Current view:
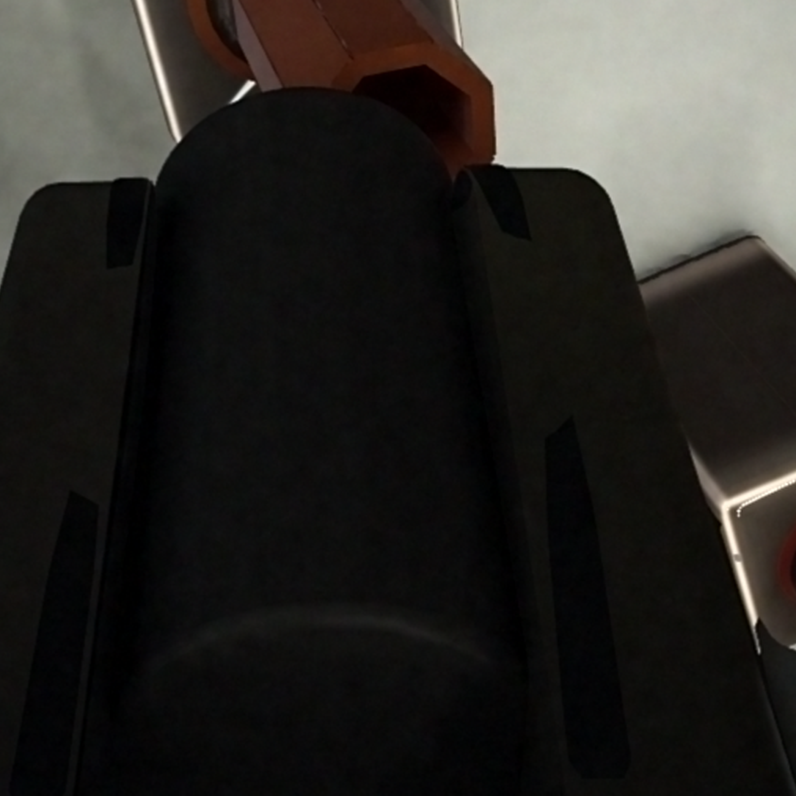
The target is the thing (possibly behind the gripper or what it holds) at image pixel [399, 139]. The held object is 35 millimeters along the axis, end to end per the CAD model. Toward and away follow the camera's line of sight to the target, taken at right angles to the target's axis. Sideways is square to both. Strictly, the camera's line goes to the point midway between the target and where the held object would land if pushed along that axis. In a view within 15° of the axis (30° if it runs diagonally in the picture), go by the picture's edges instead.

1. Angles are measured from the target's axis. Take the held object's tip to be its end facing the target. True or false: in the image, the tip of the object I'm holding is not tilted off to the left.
True

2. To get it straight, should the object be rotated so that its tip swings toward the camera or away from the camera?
Away from the camera

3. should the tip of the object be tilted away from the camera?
yes

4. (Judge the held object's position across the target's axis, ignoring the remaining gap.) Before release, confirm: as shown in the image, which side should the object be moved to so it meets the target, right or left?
Right

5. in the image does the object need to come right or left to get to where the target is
right
